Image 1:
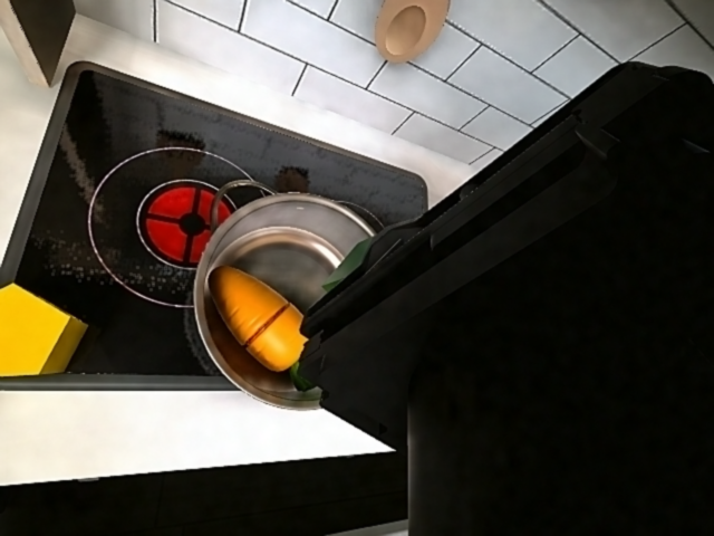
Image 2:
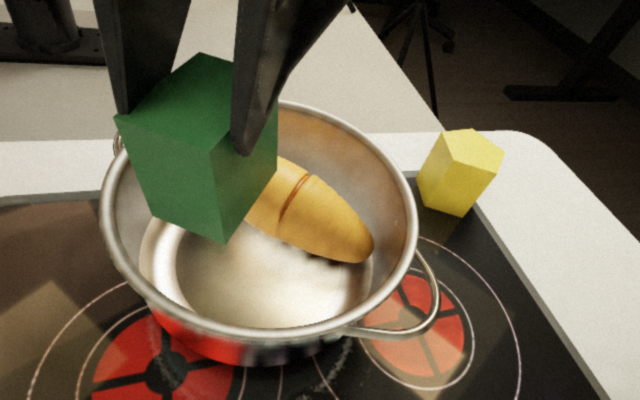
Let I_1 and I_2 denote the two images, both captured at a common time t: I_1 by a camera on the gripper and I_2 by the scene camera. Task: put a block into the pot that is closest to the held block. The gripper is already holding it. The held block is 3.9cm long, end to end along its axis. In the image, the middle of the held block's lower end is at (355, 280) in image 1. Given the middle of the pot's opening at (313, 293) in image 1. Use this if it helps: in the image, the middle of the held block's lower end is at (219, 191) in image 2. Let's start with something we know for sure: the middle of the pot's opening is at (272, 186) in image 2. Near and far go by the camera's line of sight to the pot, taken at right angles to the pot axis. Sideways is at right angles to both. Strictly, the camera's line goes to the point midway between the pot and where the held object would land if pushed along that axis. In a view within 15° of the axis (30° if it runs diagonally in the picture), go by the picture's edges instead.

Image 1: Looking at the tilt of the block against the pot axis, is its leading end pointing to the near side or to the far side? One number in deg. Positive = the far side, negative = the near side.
-4

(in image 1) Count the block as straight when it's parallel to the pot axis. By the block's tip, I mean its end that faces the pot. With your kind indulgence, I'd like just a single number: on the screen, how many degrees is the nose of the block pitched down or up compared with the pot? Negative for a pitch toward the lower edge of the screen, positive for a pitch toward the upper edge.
+4°

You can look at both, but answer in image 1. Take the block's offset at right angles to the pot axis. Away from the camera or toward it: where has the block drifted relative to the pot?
Away from it

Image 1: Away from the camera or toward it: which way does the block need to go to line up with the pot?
toward
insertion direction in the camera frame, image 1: [-0.46, 0.23, 0.85]
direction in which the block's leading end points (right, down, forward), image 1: [-0.55, 0.20, 0.81]
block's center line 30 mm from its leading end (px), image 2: (207, 121)
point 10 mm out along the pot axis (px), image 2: (275, 168)
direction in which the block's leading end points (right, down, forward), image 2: [-0.10, 0.65, 0.76]
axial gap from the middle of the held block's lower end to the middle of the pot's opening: 9.3 mm
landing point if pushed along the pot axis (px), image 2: (219, 208)
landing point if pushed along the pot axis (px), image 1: (348, 283)

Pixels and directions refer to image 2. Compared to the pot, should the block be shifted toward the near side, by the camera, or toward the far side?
Toward the far side, 13.1 mm.

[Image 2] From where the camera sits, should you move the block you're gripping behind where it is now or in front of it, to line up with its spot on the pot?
Behind
